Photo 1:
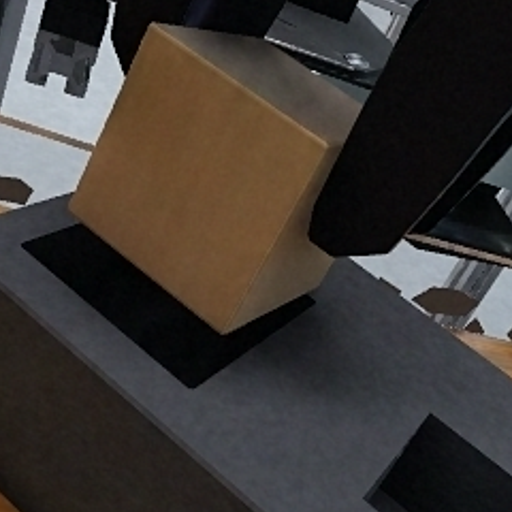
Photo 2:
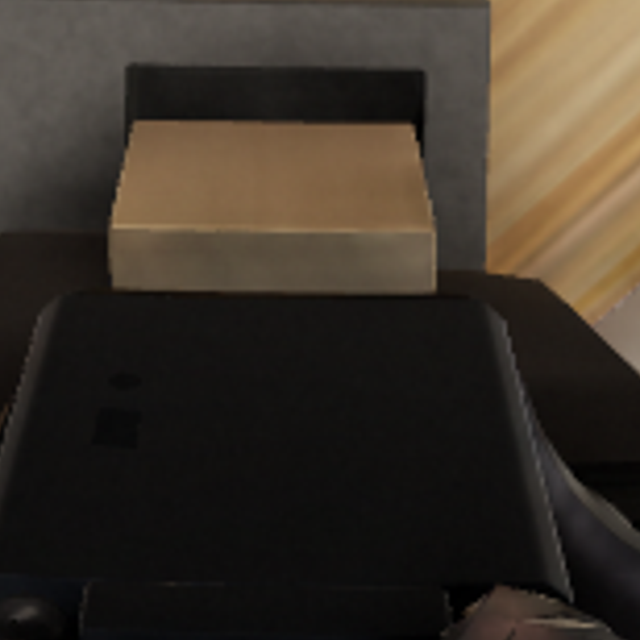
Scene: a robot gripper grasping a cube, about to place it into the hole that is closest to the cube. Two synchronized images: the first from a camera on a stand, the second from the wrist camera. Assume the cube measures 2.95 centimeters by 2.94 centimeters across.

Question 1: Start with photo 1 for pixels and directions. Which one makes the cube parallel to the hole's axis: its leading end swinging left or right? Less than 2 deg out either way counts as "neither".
right

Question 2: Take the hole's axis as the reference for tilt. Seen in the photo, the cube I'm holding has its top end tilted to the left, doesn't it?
No

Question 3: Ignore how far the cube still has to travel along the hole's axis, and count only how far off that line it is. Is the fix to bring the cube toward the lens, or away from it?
Toward the lens, 3 mm.

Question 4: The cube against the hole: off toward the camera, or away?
away

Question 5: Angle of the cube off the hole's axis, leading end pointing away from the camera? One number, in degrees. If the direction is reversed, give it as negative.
-7.7

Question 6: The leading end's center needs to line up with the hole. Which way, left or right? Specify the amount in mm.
2 mm left

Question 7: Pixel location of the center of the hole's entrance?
(180, 275)

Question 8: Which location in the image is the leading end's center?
(201, 253)

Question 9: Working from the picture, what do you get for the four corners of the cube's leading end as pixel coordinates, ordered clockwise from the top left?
(63, 211), (186, 189), (318, 288), (221, 338)

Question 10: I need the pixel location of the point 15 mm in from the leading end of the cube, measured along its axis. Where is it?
(244, 170)

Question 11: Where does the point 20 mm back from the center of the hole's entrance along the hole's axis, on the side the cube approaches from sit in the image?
(226, 167)

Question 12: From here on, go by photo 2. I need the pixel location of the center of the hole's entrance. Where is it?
(274, 213)

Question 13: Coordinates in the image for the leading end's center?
(272, 248)

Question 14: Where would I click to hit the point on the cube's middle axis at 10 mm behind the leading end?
(272, 286)

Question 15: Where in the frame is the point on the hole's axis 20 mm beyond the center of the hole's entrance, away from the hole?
(273, 260)

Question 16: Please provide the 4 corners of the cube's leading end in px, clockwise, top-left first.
(133, 117), (413, 121), (406, 369), (137, 366)

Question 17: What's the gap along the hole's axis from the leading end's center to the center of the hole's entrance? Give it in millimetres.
3 mm

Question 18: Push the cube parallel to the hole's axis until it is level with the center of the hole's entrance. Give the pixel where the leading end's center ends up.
(272, 240)

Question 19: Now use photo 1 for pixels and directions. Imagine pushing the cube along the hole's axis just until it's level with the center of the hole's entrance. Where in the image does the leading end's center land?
(194, 269)

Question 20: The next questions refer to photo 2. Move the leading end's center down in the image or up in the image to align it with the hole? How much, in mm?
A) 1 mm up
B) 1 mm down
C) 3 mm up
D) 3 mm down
C

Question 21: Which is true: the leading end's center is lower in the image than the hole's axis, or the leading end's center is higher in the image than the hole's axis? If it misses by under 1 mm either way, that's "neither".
lower
